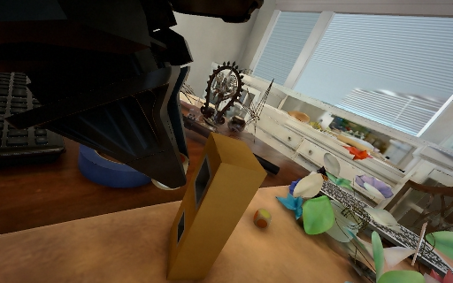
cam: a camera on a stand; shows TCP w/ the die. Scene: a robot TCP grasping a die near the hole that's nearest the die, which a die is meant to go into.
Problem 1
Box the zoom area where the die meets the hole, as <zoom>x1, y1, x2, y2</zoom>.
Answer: <zoom>150, 110, 250, 210</zoom>
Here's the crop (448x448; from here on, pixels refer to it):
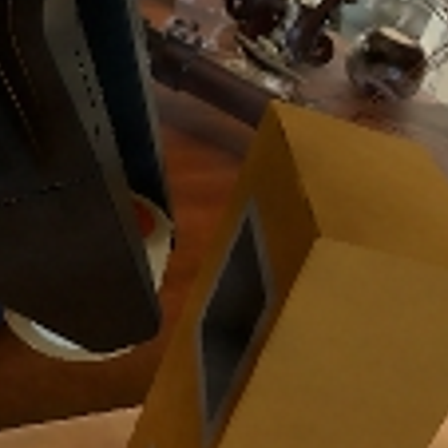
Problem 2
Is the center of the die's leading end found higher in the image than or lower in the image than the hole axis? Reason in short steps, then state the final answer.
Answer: Leading end at (155, 284), hole at (229, 314)
Gap along the axis ≈ 14.1 mm
Pushed straight in, it lands at (234, 300)
Its miss has a component of 14.7 px up in the image
Scale that way ≈ 5.9 px/mm
Offset = 14.7 / 5.9 = 2.5 mm
Final answer: Higher
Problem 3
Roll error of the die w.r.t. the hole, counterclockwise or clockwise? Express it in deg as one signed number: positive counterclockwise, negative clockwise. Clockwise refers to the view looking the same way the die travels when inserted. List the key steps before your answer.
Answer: Across its leading end, its midline runs from (138, 333) to (173, 231)
Matched to the hole, that would run from (138, 333) to (173, 231)
So it's rolled about 0°
Final answer: 0
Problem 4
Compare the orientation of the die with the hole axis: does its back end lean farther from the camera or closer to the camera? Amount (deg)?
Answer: 5° farther
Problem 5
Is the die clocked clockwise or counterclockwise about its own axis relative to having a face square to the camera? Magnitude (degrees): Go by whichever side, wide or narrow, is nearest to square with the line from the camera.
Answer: 35° clockwise
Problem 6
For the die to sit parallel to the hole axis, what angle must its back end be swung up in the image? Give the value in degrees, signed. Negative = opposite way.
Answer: -2
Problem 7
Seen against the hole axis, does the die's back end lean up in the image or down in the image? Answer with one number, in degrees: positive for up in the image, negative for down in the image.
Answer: 2
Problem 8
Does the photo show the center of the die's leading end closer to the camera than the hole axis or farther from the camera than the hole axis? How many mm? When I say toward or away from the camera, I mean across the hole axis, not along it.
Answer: Hard to tell from this view: probably between 5.0 mm closer and 6.0 mm farther. A closer look or another angle would help.
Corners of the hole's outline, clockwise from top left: (248, 211), (267, 301), (208, 428), (200, 324)
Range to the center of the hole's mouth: 13.5 cm
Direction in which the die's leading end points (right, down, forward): [0.92, 0.29, 0.27]
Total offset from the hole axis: 2.8 mm
